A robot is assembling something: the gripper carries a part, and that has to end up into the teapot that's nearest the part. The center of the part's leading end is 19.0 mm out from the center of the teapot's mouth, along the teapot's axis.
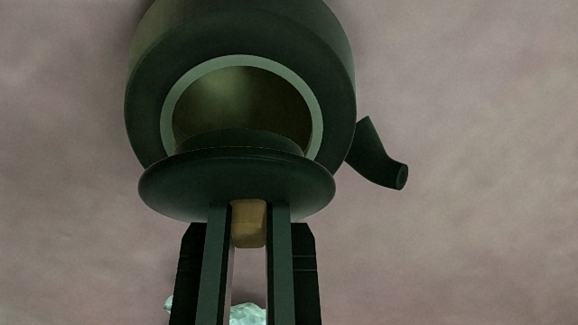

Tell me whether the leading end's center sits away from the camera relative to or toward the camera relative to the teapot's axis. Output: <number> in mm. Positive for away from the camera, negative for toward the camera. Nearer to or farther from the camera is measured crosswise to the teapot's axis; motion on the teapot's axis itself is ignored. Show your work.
Leading end at [239, 160], teapot at [242, 133]
Gap along the axis ≈ 19.0 mm
Pushed straight in, it lands at [240, 131]
Its miss has a component of 1.4 px toward the camera
Scale that way ≈ 2.45 px/mm
Offset = 1.4 / 2.45 = 0.6 mm
Final answer: -0.6
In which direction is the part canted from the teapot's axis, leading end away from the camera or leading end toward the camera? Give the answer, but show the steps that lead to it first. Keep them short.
Leading end at [239, 160]
20 mm back along its center line: [238, 219]
If it were straight, that would be at [238, 197]
The difference has a component of 28.1 px away from the camera
At about 2.67 px/mm, that's 28.1 / 2.67 = 10.5 mm
Its tail end leans asin(10.5 / 20) = 32° that way, so its leading end points toward the camera
Final answer: Toward
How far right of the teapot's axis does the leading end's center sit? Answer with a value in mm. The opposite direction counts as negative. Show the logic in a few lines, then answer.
Leading end at [239, 160], teapot at [242, 133]
Gap along the axis ≈ 19.0 mm
Pushed straight in, it lands at [240, 131]
Its miss has a component of 2.3 px left
Scale that way ≈ 2.81 px/mm
Offset = 2.3 / 2.81 = 0.8 mm
Final answer: -0.8
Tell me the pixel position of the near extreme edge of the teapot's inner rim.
[244, 65]
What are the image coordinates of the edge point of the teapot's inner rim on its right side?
[312, 135]
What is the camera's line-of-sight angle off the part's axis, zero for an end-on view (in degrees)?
64°
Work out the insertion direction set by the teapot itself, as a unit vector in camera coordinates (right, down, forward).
[-0.07, -0.54, 0.84]
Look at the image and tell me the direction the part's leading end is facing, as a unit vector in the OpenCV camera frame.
[-0.04, -0.90, 0.43]
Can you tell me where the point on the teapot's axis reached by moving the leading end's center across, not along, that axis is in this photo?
[242, 161]
